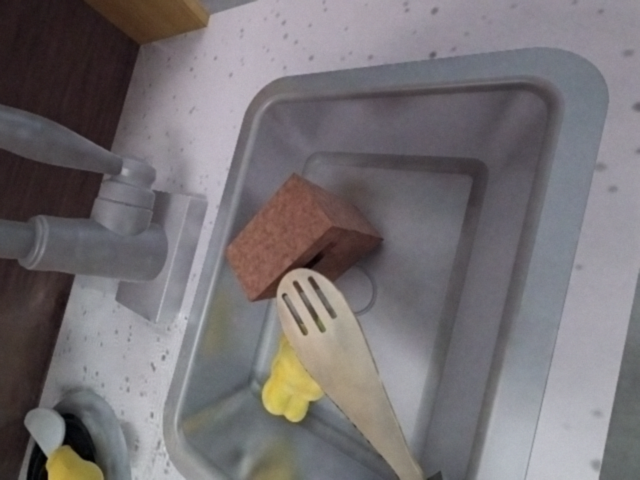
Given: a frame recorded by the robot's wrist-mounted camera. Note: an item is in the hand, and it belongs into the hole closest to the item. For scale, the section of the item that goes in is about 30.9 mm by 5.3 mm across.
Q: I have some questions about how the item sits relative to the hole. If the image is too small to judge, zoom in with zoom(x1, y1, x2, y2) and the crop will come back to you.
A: zoom(130, 90, 520, 480)
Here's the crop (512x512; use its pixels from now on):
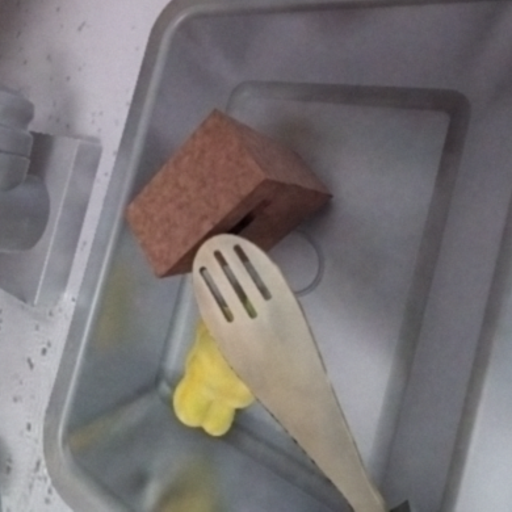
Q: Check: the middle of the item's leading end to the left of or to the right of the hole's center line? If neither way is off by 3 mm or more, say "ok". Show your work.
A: Leading end at [208, 239], hole at [238, 227]
Gap along the axis ≈ 2.1 mm
Pushed straight in, it lands at [206, 235]
Its miss has a component of 31.7 px to the left
Scale that way ≈ 2.52 px/mm
Offset = 31.7 / 2.52 = 12.6 mm
Answer: Left
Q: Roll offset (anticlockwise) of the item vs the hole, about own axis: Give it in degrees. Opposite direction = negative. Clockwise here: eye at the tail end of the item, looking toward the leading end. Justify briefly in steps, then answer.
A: Across its leading end, its midline runs from [196, 248] to [220, 231]
Matched to the hole, that would run from [199, 248] to [218, 230]
So it's rolled about 20° clockwise
Answer: -20
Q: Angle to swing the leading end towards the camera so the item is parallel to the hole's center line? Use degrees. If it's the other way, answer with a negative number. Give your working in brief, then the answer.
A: If it were straight, the item would be seen about 71° from end-on
It's seen about 71° from end-on
Its tail end leans 71 - 71 = 0°
Answer: 0
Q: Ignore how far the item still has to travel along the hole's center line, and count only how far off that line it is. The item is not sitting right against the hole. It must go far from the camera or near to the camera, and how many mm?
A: Far from the camera, by 13.6 mm.
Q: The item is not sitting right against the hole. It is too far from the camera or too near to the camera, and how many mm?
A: Too near to the camera, by 13.6 mm.
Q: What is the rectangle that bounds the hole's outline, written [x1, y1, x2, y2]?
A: [204, 199, 272, 253]
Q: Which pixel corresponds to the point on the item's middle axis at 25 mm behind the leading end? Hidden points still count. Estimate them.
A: [243, 298]
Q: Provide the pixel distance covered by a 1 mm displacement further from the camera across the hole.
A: 0.8
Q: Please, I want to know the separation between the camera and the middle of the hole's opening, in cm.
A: 13.8 cm
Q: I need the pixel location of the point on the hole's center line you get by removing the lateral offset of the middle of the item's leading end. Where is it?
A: [241, 231]
